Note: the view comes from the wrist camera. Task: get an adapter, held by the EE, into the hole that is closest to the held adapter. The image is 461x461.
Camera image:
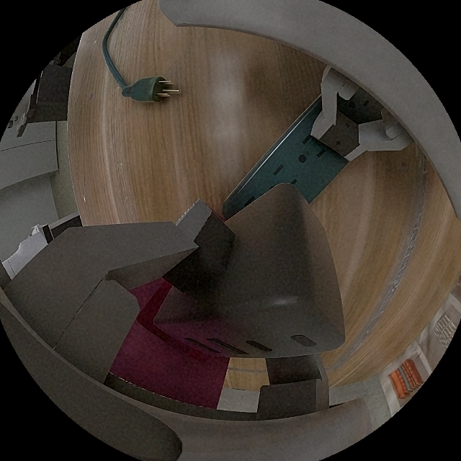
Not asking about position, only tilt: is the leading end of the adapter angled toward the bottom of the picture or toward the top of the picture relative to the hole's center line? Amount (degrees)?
12° up

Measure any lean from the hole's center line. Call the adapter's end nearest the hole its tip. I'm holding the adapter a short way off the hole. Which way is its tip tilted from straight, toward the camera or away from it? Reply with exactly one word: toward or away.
away

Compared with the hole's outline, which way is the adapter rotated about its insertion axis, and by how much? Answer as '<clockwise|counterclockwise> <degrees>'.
counterclockwise 6

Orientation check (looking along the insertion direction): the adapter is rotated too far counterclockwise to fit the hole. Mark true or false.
True
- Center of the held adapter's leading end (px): (200, 297)
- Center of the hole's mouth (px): (191, 304)
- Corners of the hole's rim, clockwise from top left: (183, 256), (228, 291), (205, 364), (134, 320)
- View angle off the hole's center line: 38°
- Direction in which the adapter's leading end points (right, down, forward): [-0.68, 0.46, 0.57]
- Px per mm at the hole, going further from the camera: 1.6
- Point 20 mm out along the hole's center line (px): (216, 285)
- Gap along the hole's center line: 8 mm
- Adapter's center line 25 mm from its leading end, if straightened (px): (239, 267)
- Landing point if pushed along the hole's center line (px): (191, 304)
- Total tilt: 14°
